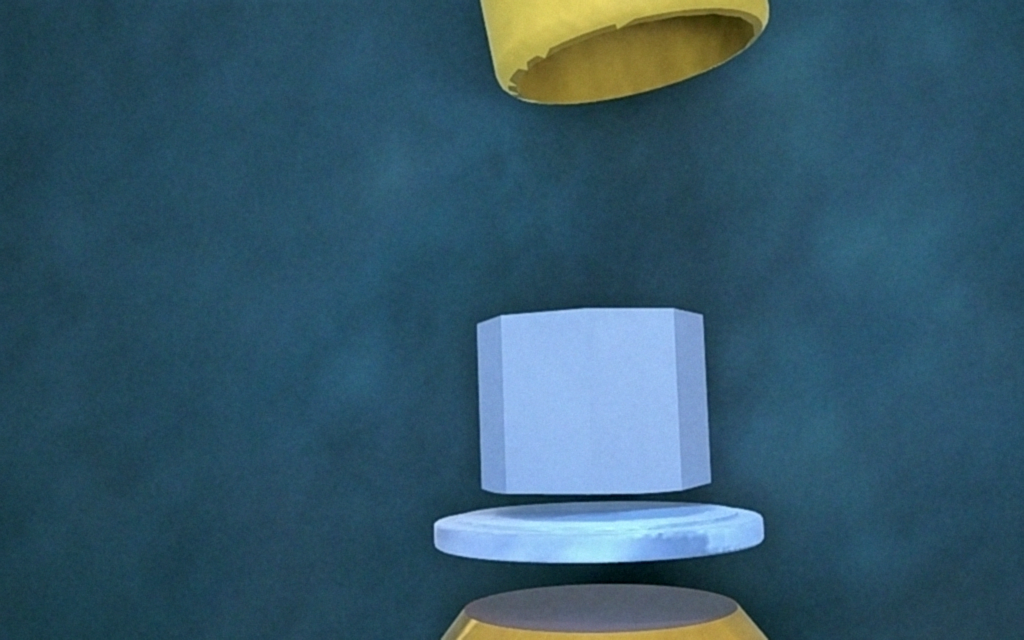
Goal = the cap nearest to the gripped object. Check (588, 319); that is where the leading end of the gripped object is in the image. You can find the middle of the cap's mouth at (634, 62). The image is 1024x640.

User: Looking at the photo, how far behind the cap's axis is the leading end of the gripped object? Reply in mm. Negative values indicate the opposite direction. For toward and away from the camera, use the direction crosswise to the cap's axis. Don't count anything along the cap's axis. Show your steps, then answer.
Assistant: Leading end at (588, 319), cap at (634, 62)
Gap along the axis ≈ 25.5 mm
Pushed straight in, it lands at (540, 89)
Its miss has a component of 4.8 px away from the viewer
Scale that way ≈ 2.61 px/mm
Offset = 4.8 / 2.61 = 1.8 mm
=> 1.8
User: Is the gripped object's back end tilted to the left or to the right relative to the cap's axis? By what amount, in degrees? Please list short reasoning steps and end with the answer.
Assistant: Leading end at (588, 319)
20 mm back along its center line: (595, 508)
If it were straight, that would be at (627, 504)
The difference has a component of 31.8 px to the left
At about 9.51 px/mm, that's 31.8 / 9.51 = 3.3 mm
Its back end leans asin(3.3 / 20) = 9° that way, so its leading end points to the right
=> Left, 9°
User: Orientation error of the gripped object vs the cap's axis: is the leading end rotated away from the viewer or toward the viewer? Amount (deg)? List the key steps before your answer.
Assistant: If it were straight, the gripped object would be seen about 87° from end-on
It's seen about 85° from end-on
Its back end leans 87 - 85 = 2° toward the viewer, so its leading end points away from the viewer
=> Away, 2°
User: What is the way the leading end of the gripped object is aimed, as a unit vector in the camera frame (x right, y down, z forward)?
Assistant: [-0.03, -1.00, 0.09]
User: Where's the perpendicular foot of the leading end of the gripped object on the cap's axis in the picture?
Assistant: (685, 297)
